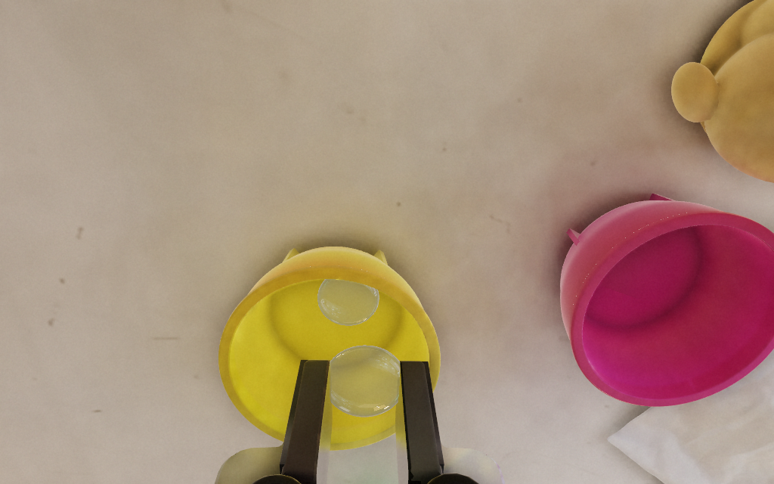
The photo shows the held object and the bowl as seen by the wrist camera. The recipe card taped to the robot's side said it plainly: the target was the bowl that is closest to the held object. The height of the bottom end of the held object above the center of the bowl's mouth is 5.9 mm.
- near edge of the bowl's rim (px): (333, 279)
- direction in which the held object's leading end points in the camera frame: [-0.02, -0.40, 0.91]
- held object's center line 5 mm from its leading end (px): (364, 387)
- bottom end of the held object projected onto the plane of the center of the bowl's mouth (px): (364, 360)
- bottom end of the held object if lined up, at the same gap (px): (328, 382)

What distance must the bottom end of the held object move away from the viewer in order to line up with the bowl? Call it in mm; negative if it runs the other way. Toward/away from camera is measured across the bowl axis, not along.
2.9

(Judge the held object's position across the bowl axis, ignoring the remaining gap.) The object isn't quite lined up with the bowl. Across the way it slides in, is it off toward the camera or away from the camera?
toward
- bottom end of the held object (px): (364, 374)
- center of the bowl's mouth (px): (330, 367)
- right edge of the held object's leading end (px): (403, 375)

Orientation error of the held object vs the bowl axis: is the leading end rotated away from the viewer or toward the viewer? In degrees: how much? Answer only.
0 deg
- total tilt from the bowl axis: 1 deg
